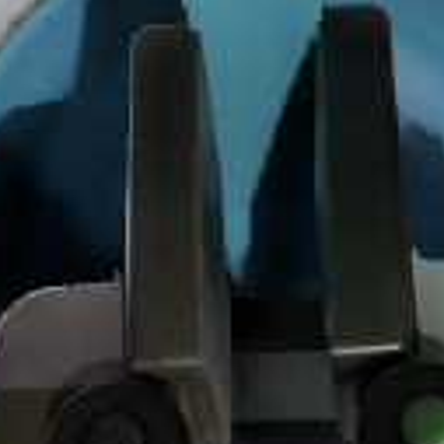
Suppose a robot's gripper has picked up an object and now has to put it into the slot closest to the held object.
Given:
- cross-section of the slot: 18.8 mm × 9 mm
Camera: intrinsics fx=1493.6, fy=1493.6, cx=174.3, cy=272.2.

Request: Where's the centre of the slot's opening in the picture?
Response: (288, 323)
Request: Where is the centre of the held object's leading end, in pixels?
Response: (288, 292)
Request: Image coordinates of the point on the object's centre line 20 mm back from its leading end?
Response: (276, 194)
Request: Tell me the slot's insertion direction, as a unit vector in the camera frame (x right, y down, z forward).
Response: [0.14, 0.61, 0.78]
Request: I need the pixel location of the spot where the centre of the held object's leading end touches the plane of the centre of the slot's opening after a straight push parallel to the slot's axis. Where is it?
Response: (295, 342)
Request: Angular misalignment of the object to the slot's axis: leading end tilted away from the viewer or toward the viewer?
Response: Away
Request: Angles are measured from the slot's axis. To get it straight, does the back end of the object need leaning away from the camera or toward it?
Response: Away from the camera
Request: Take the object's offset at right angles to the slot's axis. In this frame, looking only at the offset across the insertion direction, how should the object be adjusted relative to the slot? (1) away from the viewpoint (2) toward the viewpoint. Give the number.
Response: 1
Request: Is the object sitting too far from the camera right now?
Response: No
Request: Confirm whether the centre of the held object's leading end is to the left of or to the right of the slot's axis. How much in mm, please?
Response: 0.5 mm right
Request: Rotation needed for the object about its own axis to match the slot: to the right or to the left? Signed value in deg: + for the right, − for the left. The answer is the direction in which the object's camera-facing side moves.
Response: 1
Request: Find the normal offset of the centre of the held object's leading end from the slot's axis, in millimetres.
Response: 3.2
